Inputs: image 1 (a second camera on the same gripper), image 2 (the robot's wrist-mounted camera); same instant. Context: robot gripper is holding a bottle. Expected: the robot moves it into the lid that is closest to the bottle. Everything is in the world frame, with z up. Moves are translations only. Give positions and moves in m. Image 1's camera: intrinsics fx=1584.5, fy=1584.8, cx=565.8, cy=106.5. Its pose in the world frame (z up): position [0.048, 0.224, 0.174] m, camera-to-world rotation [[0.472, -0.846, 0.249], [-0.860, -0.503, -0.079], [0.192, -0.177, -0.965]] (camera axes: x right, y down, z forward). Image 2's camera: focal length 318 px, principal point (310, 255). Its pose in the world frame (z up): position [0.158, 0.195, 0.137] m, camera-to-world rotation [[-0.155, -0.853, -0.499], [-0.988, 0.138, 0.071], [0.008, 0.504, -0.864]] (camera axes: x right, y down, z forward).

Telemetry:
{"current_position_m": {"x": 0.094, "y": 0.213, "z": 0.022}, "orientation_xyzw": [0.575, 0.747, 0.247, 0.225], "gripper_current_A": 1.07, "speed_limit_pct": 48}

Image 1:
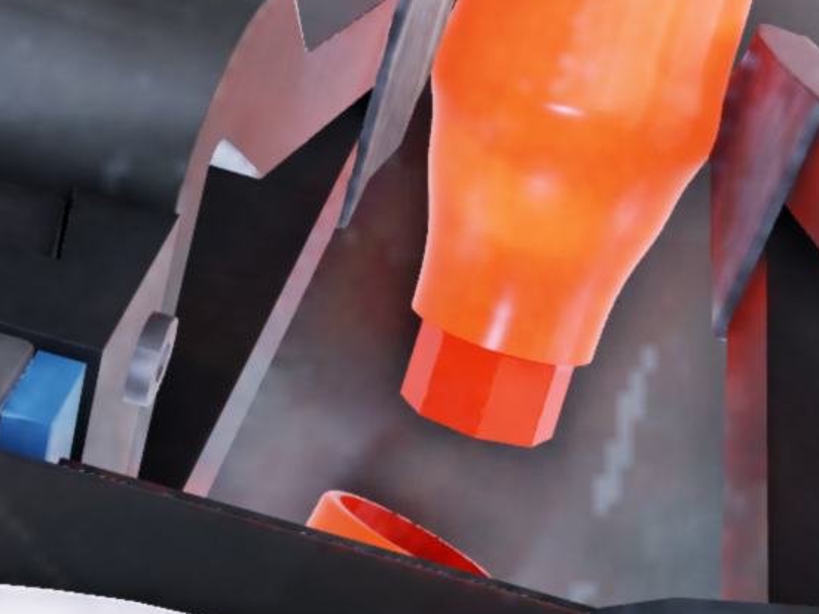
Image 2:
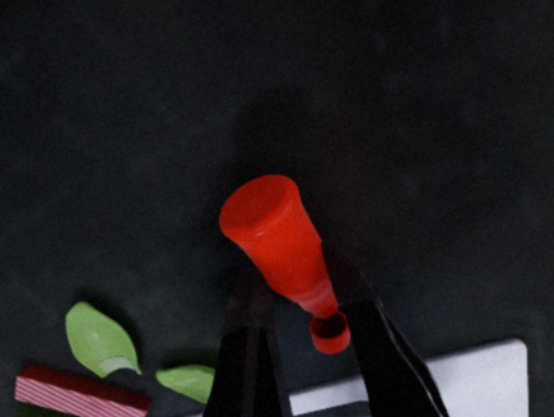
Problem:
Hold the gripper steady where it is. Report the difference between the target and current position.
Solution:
{"x": 0.000, "y": 0.000, "z": 0.000}
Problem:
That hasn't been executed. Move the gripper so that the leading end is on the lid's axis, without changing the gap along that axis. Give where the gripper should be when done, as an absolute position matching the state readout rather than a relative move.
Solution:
{"x": 0.094, "y": 0.212, "z": 0.023}
